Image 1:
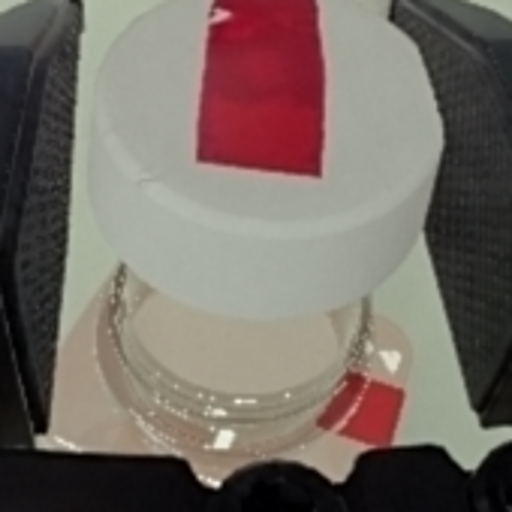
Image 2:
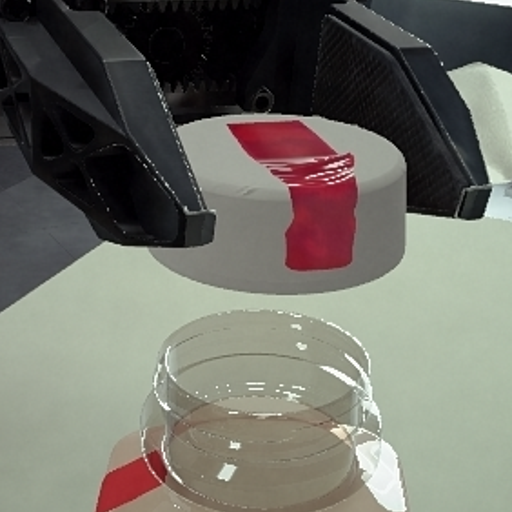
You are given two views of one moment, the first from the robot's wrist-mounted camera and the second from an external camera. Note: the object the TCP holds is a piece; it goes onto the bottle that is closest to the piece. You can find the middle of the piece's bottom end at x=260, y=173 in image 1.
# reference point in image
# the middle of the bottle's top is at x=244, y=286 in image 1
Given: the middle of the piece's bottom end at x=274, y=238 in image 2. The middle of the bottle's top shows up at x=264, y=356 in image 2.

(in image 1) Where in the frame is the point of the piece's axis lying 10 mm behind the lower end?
x=268, y=115
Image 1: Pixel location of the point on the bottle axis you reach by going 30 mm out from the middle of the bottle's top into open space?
x=267, y=138
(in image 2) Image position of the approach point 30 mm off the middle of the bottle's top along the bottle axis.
x=273, y=186
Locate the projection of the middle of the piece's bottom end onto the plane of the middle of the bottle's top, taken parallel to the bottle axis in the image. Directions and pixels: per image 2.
x=267, y=361
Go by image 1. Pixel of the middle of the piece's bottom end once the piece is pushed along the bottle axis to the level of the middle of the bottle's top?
x=244, y=276
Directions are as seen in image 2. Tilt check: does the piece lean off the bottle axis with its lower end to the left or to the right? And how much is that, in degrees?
0°
